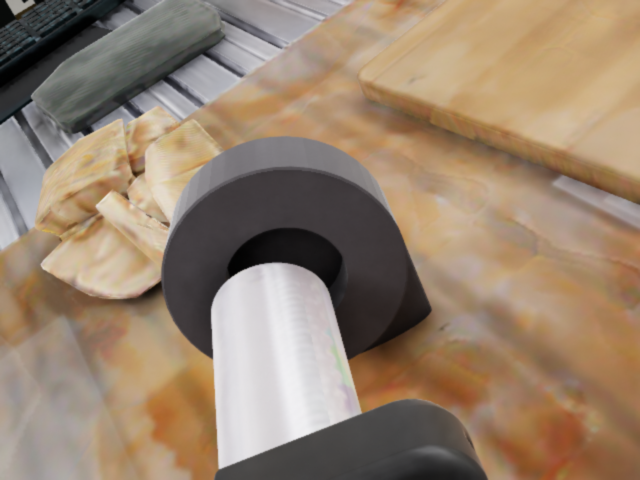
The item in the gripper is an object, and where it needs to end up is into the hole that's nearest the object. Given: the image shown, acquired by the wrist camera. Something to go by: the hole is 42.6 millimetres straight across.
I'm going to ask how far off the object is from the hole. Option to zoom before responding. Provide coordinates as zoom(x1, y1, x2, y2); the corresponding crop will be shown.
zoom(100, 160, 420, 480)
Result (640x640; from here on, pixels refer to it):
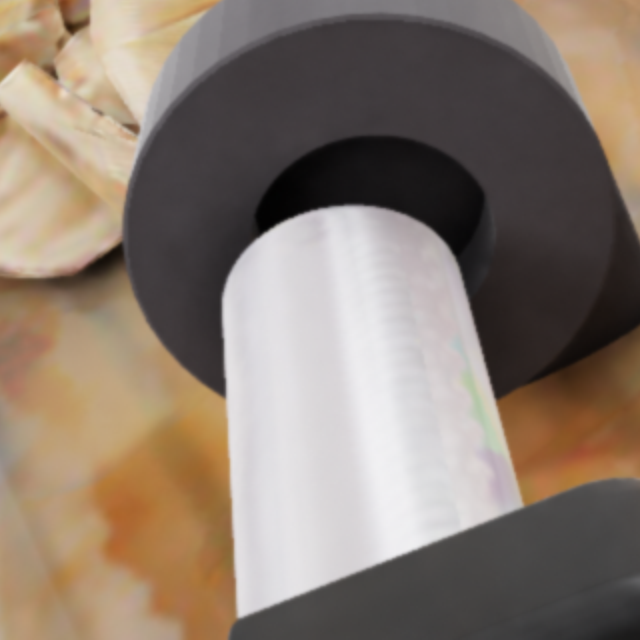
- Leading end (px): [342, 296]
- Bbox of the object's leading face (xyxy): [221, 201, 459, 381]
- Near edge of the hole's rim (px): [366, 135]
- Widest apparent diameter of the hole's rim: 245 px
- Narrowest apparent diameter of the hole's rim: 206 px
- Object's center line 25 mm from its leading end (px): [359, 402]
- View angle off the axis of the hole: 32°
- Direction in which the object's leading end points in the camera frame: [-0.16, -0.59, 0.79]
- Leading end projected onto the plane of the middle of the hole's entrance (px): [341, 274]
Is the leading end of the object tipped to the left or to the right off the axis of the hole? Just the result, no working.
Left
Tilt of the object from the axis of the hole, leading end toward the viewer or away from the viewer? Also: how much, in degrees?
8° toward
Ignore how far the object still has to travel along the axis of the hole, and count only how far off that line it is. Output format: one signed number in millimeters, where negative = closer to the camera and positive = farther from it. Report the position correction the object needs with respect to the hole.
-6
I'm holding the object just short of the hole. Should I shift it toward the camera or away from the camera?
I should shift it toward the camera.
